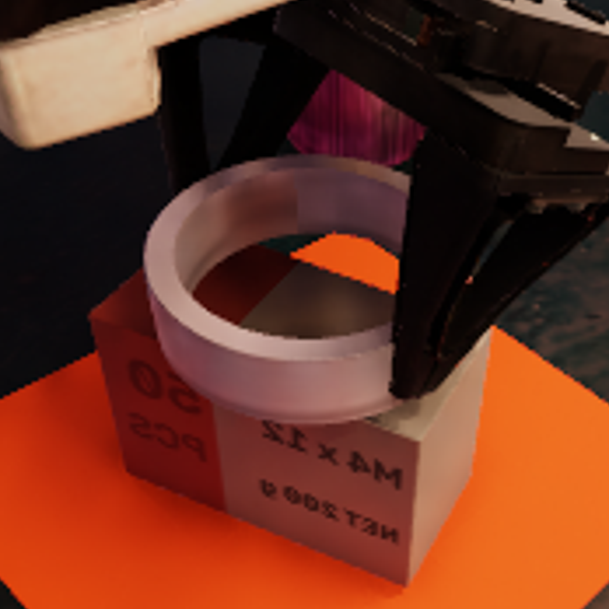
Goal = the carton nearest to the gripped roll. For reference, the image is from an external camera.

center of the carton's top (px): (296, 320)
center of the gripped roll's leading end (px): (316, 311)
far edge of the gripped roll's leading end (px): (312, 218)
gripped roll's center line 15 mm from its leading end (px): (314, 271)
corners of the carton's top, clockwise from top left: (85, 313), (193, 219), (494, 326), (420, 442)
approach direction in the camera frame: [-0.13, 0.70, 0.70]
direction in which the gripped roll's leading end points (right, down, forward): [-0.11, 0.68, 0.73]
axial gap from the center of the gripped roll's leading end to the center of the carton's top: 5.8 mm
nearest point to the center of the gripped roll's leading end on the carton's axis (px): (296, 305)
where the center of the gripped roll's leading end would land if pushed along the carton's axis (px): (316, 326)
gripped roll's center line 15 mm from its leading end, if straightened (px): (315, 270)
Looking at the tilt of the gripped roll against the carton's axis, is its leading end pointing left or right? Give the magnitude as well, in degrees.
right, 1 deg
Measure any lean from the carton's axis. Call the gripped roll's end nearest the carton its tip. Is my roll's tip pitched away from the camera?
Yes.
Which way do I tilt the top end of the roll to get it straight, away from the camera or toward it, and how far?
Away from the camera, 2 degrees
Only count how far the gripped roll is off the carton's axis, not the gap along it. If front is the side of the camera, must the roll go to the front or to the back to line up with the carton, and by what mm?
To the back, 2.8 mm.
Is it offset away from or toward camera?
Toward
